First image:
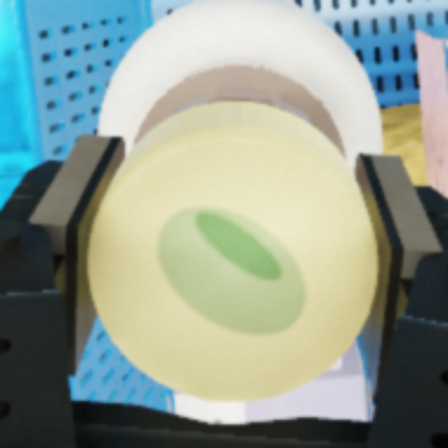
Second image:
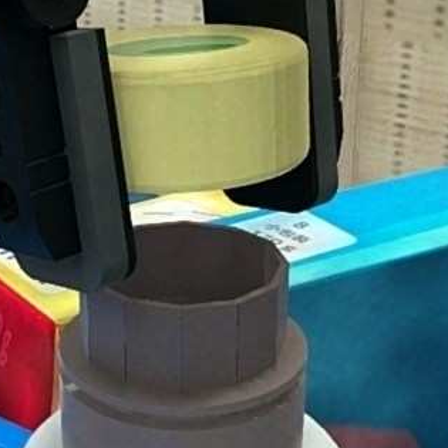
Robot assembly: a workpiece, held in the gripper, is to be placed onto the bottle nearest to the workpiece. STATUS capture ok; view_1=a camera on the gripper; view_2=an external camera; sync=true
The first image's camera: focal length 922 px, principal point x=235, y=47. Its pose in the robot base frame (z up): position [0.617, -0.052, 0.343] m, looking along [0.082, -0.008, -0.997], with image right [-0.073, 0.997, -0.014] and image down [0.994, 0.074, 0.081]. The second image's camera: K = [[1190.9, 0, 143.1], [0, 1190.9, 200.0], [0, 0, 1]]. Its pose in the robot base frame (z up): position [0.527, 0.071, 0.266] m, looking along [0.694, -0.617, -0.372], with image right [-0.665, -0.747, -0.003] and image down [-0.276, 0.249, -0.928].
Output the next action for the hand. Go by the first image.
Tilt the workpiece's tail end 5° toward the top of the picture, pivoting on its leading end. Then guide it straight on.
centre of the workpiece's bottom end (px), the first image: x=235, y=224
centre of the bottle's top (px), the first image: x=237, y=193
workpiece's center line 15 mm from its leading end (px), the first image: x=232, y=263
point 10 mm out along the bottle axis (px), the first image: x=237, y=208
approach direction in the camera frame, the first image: [0.01, -0.08, 1.00]
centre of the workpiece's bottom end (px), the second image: x=181, y=157
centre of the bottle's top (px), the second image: x=182, y=261
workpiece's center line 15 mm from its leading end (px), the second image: x=177, y=64
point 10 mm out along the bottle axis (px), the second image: x=183, y=204
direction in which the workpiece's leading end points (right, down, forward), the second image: [0.06, 0.95, 0.31]
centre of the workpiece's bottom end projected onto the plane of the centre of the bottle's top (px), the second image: x=180, y=259
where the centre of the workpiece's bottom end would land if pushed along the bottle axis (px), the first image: x=236, y=196
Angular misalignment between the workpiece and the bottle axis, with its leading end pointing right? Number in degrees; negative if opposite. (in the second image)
3
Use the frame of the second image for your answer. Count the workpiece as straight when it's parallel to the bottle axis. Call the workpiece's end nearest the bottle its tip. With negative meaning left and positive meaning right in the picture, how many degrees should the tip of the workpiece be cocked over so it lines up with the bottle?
-3°
